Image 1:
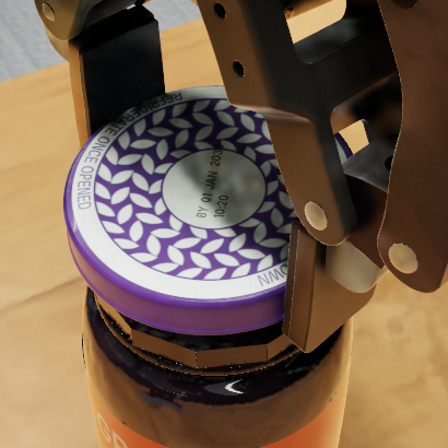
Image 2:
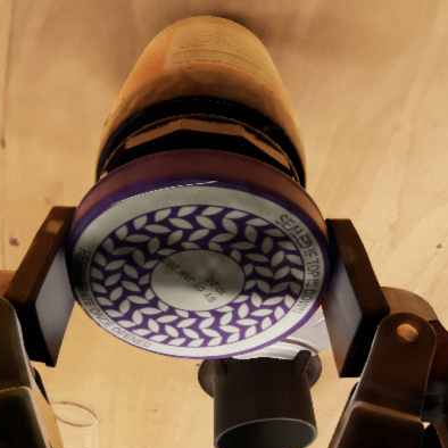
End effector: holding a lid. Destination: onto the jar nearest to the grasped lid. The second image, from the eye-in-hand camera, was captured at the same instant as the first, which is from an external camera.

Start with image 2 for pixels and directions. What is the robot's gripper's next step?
Tilt the lid's tail end 4 degrees toward the camera, pivoting on its leading end. Move the lid 0.5 mm left and 0.8 mm toward the camera. Then push it straight on.
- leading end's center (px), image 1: (216, 212)
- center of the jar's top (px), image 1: (218, 246)
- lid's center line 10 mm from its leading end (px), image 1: (213, 182)
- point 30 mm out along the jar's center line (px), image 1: (216, 155)
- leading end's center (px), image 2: (198, 259)
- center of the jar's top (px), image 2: (198, 226)
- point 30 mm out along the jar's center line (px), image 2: (193, 303)
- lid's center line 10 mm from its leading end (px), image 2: (197, 287)
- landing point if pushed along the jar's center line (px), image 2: (200, 228)
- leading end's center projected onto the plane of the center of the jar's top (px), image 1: (216, 249)
